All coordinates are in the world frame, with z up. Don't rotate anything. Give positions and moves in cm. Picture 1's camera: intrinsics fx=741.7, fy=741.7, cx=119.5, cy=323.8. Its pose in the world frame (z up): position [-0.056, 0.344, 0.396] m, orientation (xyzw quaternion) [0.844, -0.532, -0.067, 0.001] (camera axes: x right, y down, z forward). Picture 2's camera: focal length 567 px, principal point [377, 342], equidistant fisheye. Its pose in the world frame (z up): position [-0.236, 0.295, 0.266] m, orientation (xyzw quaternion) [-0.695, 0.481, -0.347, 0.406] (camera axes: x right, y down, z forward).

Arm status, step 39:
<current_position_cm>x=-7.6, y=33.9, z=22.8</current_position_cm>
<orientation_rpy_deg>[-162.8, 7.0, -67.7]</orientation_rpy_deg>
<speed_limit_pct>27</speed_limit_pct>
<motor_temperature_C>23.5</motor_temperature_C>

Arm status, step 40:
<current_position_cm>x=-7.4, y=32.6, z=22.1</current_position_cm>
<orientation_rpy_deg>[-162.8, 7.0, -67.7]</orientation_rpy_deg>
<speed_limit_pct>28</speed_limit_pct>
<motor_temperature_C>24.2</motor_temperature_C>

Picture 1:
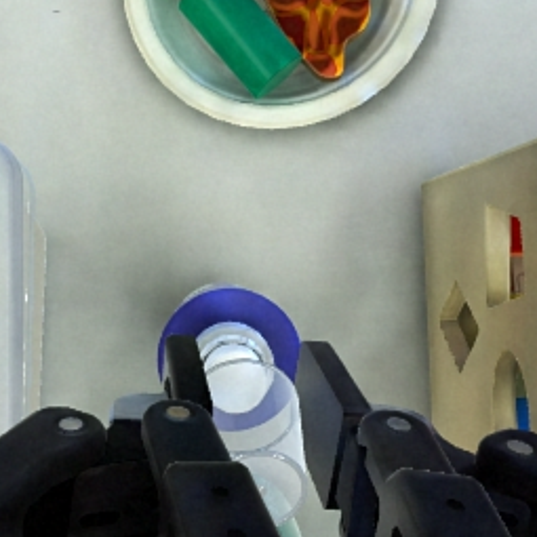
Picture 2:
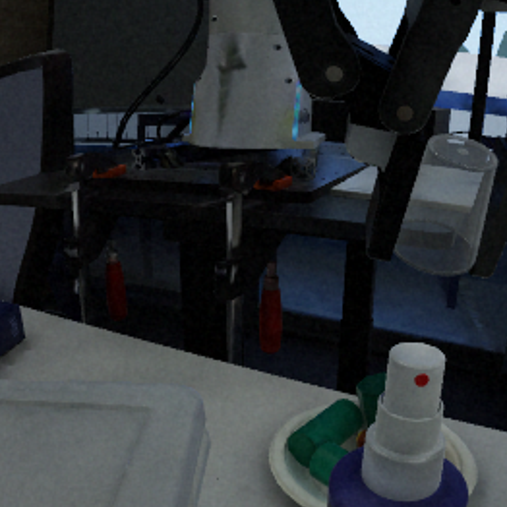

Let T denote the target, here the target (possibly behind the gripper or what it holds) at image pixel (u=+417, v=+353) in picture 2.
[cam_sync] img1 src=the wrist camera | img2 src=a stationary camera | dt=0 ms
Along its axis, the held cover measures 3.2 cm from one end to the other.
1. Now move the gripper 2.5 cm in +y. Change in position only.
x=0.0, y=2.5, z=0.0
